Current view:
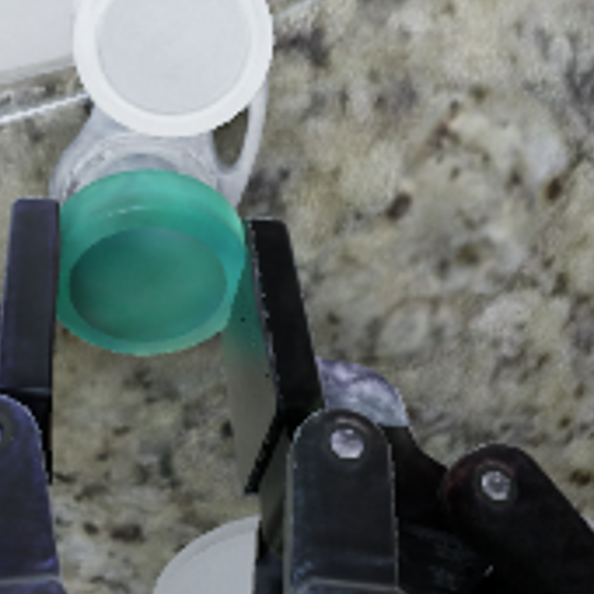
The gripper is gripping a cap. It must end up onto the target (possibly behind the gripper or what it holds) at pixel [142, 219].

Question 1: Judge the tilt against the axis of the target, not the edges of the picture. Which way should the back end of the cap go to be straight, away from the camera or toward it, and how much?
Toward the camera, 16 degrees.
